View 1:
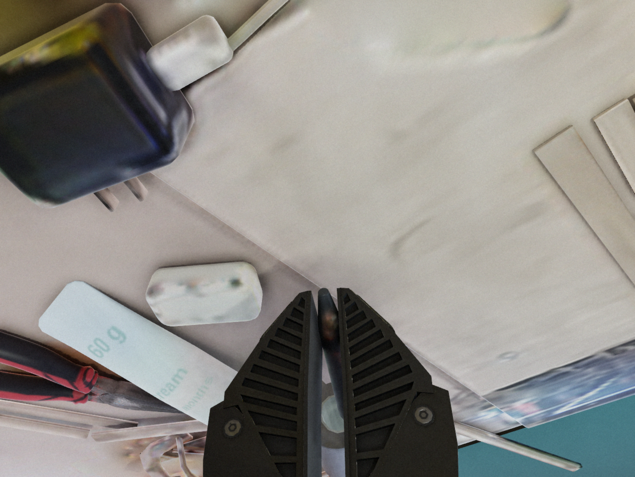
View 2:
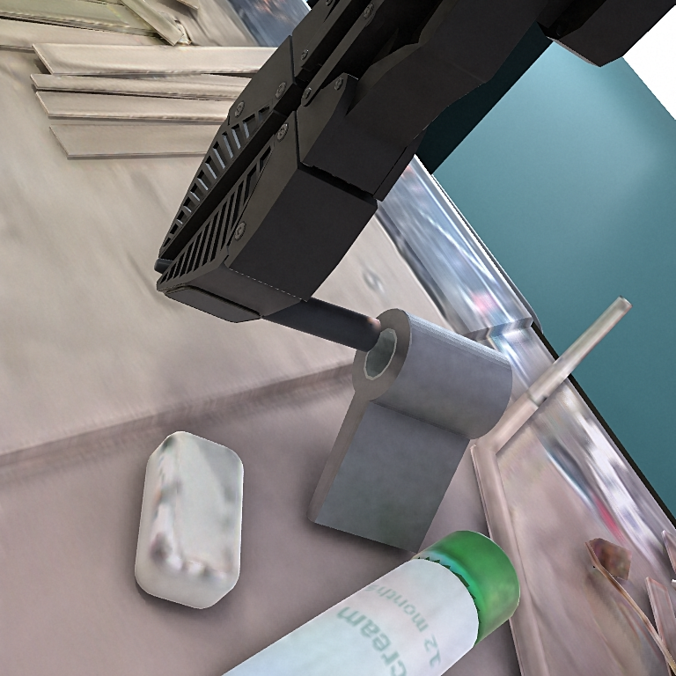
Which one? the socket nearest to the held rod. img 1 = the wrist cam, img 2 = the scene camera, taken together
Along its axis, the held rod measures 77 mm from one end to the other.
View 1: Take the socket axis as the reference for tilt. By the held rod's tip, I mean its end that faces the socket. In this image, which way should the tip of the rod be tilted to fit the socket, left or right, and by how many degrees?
Right, 2 degrees

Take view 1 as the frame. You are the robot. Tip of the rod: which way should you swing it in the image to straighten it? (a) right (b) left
a
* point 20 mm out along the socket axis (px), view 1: (330, 391)

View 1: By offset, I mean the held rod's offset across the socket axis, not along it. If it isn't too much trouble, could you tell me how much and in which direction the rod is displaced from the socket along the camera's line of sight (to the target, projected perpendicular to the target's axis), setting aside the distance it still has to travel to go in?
2 mm toward the camera
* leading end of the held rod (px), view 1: (349, 411)
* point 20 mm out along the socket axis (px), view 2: (329, 333)

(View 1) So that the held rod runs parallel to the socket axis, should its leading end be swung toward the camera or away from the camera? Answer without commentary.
away

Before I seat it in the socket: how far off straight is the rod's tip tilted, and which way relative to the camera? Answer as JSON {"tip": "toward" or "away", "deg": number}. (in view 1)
{"tip": "toward", "deg": 5}
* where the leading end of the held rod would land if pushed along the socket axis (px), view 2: (379, 339)
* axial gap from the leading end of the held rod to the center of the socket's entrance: 2 mm
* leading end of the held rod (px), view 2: (374, 336)
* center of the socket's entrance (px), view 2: (380, 354)
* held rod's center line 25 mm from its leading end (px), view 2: (307, 314)
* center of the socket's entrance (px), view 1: (337, 413)
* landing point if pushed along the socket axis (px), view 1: (350, 414)
